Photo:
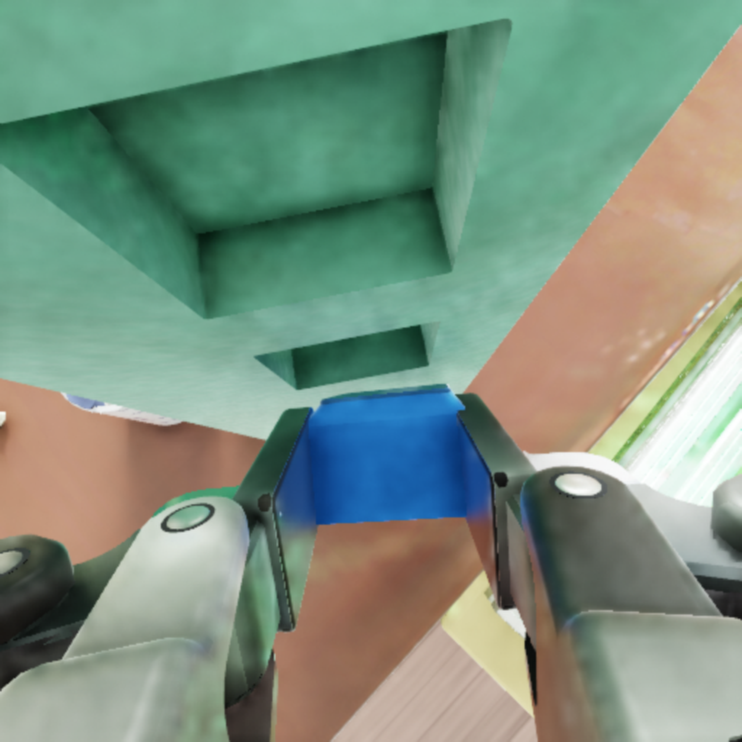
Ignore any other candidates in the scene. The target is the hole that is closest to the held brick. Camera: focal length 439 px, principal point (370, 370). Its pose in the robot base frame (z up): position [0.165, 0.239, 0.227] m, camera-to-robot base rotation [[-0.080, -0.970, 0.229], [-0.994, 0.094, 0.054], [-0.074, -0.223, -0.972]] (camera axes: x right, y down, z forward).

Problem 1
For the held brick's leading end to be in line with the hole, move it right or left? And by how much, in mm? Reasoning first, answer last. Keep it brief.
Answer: Leading end at (389, 390), hole at (355, 361)
Gap along the axis ≈ 8.5 mm
Pushed straight in, it lands at (382, 354)
Its miss has a component of 27.9 px right
Scale that way ≈ 4.33 px/mm
Offset = 27.9 / 4.33 = 6.4 mm
Answer: 6.4 mm left
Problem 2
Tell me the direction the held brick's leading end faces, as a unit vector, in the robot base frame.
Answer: [0.98, 0.01, 0.22]
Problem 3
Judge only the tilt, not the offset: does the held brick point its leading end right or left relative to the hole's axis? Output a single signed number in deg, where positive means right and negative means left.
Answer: 4
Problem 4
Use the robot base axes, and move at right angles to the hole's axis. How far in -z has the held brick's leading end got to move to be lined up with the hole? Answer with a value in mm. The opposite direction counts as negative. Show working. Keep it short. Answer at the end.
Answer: Move right ≈ -6.4 mm, along [0.09, -1.00, -0.03]
Move away from the camera ≈ 2.0 mm, along [0.00, 0.03, -1.00]
z: -6.4 × -0.03 + 2.0 × -1.0 = -1.8 mm
Answer: 1.8
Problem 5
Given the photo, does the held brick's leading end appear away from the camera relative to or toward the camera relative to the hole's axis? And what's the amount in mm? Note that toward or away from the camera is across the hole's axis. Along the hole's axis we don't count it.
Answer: 2.0 mm toward
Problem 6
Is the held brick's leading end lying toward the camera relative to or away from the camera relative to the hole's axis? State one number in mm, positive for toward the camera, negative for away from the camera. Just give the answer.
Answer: 2.0
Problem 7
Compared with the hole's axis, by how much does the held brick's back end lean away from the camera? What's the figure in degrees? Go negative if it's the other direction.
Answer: 13
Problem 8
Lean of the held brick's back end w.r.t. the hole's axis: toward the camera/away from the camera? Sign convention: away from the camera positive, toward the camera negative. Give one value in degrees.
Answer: 13
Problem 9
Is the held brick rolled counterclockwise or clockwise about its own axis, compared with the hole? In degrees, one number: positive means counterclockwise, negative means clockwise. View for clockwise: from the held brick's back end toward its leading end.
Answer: 6
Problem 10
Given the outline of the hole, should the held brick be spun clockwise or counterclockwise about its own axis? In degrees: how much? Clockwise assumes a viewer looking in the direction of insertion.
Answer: 6° clockwise
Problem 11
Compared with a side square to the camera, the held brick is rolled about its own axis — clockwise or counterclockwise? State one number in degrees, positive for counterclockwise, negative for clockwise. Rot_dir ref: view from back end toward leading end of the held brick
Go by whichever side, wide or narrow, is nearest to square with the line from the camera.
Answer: 7
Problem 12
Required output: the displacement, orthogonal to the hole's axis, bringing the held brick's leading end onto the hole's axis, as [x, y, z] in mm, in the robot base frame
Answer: [-0.6, 6.5, -1.8]
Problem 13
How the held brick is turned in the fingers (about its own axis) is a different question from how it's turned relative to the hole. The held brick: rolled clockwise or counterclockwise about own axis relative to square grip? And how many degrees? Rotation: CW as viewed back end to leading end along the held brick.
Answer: 6° counterclockwise
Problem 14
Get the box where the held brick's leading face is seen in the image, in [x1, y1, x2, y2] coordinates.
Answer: [312, 382, 453, 400]
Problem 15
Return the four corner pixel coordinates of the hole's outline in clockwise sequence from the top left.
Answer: (252, 356), (440, 320), (429, 365), (296, 390)
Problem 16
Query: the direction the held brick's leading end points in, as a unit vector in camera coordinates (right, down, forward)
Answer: [-0.10, -0.99, 0.01]
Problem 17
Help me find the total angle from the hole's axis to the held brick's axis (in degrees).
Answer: 13
